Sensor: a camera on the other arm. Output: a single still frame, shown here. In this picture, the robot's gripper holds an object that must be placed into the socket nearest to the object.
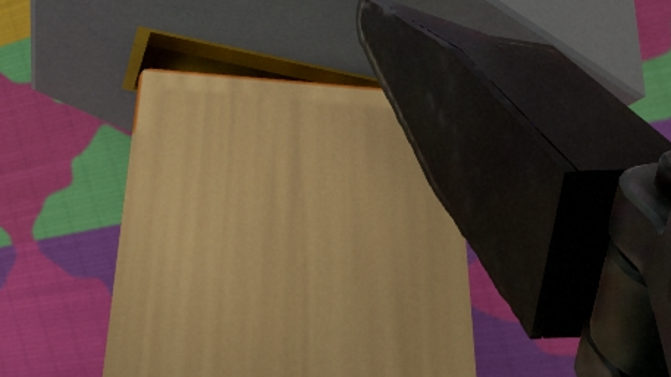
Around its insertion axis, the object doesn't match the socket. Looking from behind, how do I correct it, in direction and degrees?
Clockwise by 10°
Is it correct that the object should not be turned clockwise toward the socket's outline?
No
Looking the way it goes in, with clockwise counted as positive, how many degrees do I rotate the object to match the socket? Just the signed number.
+10
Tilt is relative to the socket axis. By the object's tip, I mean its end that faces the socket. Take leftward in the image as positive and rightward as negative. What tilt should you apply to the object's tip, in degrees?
-4°
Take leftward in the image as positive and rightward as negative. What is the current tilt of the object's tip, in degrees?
4°
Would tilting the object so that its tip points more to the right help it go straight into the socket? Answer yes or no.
yes
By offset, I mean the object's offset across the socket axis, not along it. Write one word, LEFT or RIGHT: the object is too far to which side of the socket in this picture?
RIGHT
